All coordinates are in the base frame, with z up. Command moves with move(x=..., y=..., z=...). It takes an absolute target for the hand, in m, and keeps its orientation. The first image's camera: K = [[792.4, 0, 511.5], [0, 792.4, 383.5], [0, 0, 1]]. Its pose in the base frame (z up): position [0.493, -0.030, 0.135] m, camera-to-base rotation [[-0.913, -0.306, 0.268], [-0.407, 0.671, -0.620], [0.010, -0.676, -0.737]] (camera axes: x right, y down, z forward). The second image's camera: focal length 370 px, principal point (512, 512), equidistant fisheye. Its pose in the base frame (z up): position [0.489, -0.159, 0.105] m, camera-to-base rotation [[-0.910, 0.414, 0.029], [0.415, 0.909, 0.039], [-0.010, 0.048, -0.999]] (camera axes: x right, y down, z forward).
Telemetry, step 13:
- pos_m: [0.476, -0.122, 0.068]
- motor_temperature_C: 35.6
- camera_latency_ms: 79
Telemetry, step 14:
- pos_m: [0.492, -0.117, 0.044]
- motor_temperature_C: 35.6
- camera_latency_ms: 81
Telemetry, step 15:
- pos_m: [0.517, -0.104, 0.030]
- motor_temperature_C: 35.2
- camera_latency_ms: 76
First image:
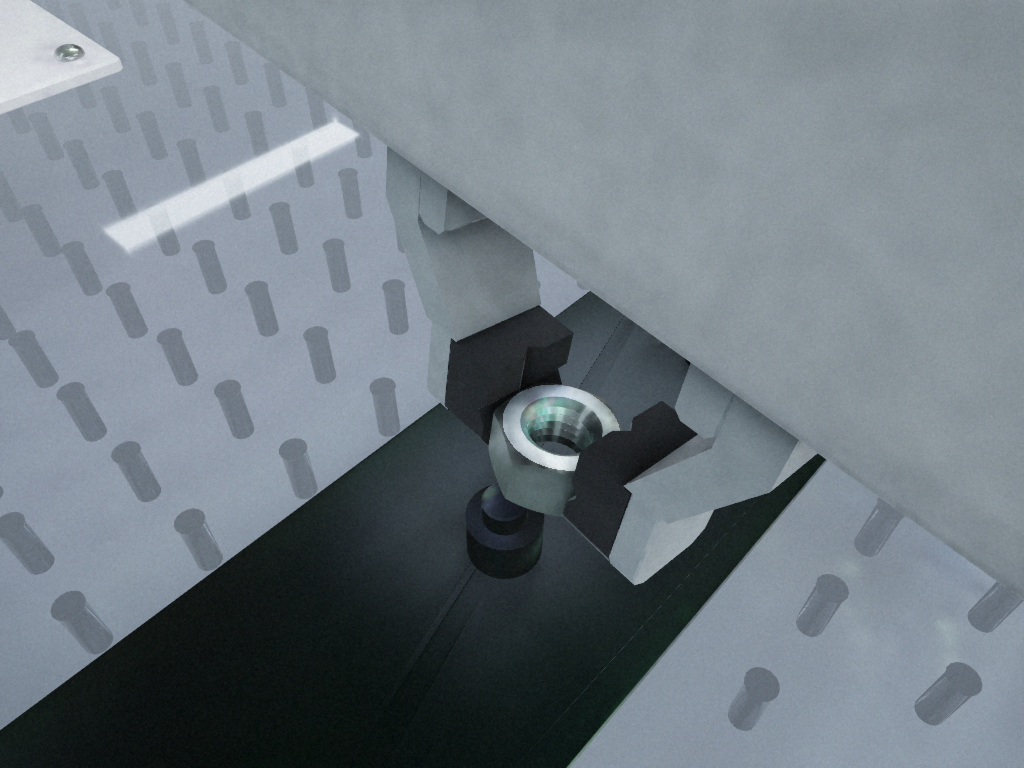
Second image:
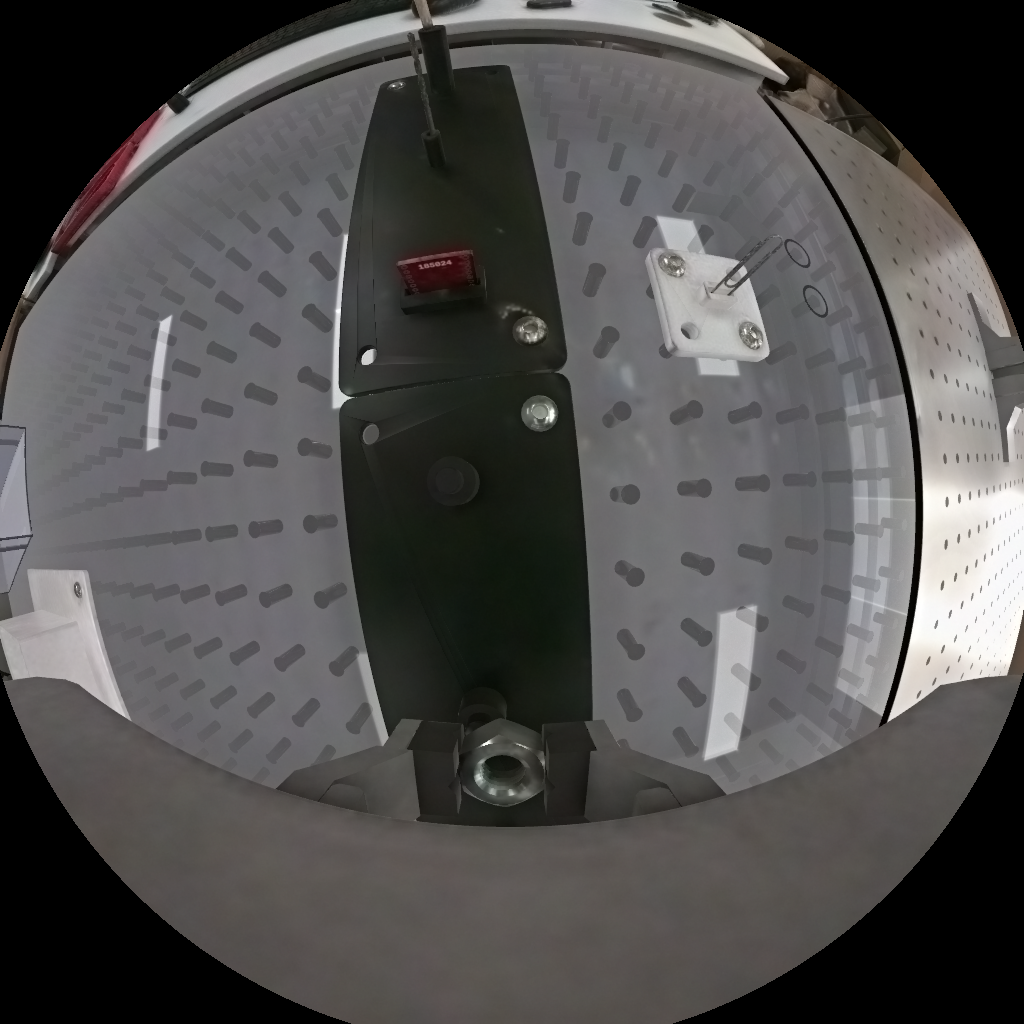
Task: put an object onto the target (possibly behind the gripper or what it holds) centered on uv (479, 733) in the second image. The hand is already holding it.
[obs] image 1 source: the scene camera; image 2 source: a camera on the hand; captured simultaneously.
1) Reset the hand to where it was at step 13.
move(x=0.476, y=-0.122, z=0.068)
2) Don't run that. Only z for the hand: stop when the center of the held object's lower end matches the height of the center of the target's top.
move(x=0.517, y=-0.104, z=0.017)
